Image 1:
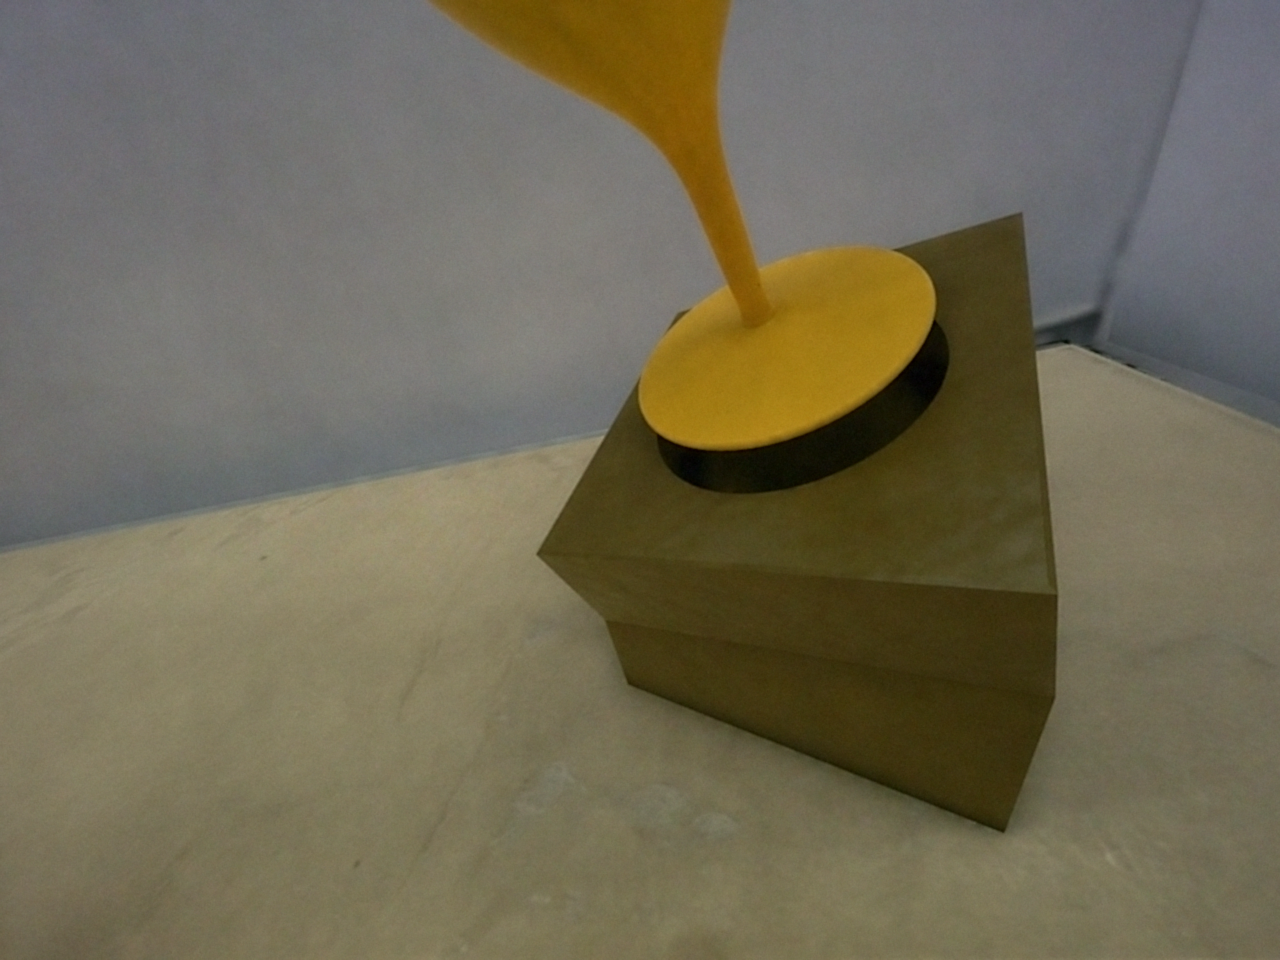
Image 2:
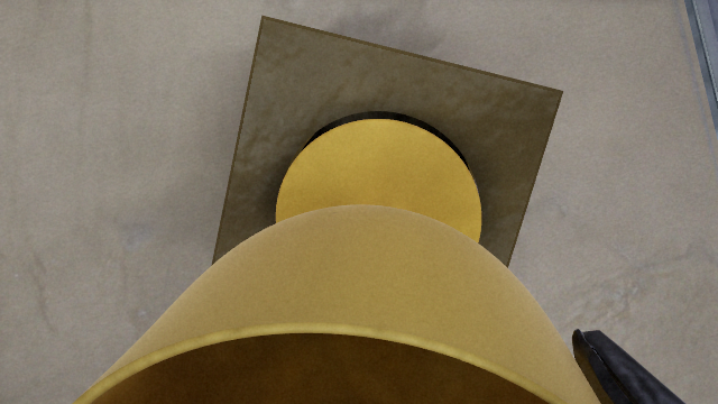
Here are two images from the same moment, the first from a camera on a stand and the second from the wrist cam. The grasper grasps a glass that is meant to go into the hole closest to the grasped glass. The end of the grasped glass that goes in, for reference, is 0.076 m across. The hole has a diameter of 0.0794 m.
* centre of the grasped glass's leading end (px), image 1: (769, 343)
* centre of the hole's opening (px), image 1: (783, 384)
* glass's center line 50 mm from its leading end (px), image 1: (693, 146)
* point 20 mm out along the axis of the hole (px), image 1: (758, 324)
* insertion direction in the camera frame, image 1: [0.48, 0.66, 0.58]
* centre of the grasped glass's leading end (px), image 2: (377, 220)
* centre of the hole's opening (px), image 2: (378, 212)
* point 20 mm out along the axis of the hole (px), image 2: (375, 225)
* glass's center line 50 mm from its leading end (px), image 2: (374, 270)
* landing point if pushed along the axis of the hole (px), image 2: (379, 211)
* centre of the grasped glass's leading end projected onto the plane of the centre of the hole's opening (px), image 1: (784, 383)

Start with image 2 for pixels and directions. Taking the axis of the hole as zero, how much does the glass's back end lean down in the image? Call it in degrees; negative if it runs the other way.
3

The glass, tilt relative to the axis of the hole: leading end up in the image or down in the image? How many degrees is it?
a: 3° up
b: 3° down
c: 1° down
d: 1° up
a

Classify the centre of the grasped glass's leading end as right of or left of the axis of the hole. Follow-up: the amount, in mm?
right, 0.5 mm

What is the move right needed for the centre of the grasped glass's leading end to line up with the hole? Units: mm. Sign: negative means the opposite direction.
-0.5

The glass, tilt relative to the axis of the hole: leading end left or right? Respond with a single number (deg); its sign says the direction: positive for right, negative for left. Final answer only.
-1

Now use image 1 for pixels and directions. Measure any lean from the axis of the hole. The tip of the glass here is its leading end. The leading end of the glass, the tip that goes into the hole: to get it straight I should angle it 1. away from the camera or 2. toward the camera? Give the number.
2

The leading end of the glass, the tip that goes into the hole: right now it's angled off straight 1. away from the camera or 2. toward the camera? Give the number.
1
